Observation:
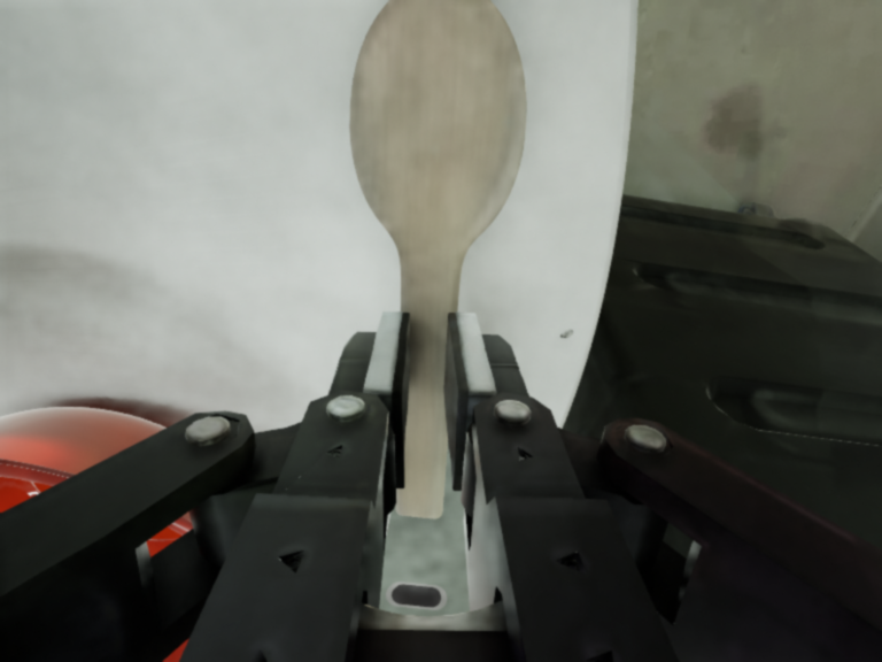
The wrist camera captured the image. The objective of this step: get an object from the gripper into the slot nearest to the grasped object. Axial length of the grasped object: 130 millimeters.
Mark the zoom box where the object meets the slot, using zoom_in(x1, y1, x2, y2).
zoom_in(290, 280, 640, 630)
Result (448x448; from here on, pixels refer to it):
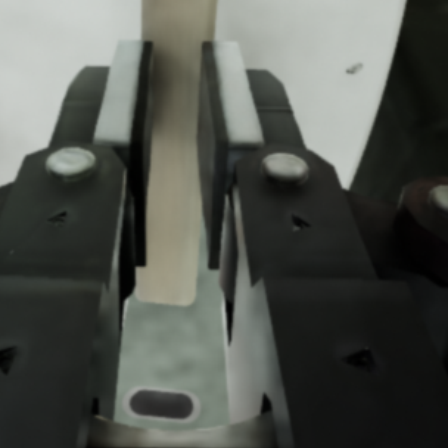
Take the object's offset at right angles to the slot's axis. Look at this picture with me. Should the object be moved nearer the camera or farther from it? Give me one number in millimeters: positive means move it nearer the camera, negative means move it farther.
+13.5 mm
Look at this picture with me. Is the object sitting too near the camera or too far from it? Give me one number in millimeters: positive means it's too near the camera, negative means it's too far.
-13.5 mm
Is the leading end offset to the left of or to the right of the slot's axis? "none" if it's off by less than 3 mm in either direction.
none
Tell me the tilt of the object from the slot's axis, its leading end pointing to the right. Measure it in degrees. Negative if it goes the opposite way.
-1
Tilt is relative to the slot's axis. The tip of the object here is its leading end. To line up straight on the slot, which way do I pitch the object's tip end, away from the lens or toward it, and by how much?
Away from the lens, 5°
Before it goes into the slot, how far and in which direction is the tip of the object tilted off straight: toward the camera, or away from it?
5° toward the camera
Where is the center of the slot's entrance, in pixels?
[161, 404]
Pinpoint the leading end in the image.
[164, 298]
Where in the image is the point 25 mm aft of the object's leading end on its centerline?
[168, 218]
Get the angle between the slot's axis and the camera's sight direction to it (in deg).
26
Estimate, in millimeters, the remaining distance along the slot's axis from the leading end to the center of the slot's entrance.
21.3 mm
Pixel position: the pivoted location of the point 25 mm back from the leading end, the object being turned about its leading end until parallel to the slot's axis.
[165, 226]
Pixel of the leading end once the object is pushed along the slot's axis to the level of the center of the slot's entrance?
[164, 349]
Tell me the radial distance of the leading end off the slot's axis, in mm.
13.5
